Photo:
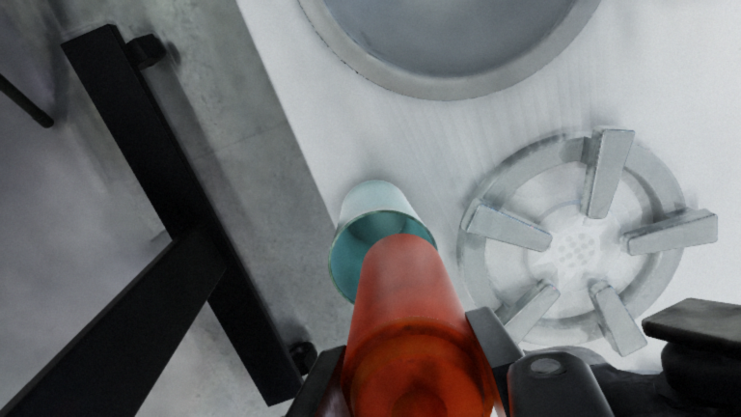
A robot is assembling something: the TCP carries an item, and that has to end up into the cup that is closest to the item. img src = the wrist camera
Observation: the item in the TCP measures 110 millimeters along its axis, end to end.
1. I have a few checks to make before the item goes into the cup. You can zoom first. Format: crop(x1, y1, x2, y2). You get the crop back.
crop(170, 47, 540, 417)
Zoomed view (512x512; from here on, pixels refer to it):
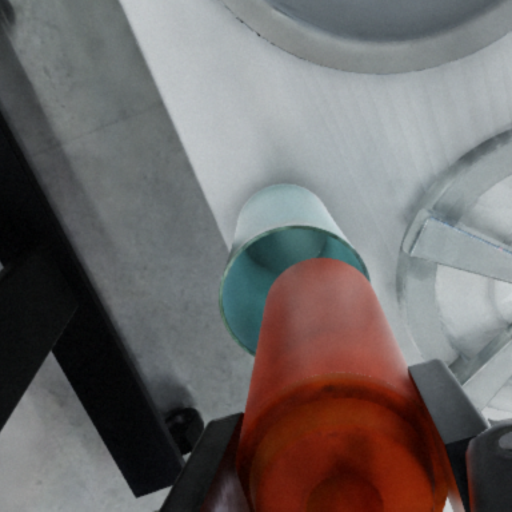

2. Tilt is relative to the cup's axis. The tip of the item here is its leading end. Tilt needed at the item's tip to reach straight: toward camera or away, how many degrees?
Toward, 9°

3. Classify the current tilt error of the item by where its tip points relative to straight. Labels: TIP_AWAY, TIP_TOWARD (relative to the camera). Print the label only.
TIP_AWAY

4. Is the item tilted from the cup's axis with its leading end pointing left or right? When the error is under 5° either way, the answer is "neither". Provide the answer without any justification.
neither

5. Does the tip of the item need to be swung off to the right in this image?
No.

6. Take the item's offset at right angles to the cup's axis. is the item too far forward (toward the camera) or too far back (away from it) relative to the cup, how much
too far back, 3.5 mm

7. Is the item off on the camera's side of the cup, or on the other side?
the other side
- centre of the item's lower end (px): x=321, y=312
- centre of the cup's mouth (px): x=295, y=299
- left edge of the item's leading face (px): x=265, y=322
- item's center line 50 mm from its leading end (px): x=330, y=386
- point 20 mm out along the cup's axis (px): x=301, y=330
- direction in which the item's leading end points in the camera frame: [0.03, -0.18, 0.98]
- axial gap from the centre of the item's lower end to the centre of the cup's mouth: 0.51 cm
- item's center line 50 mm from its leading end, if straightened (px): x=346, y=414
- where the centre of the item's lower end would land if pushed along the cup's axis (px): x=319, y=304
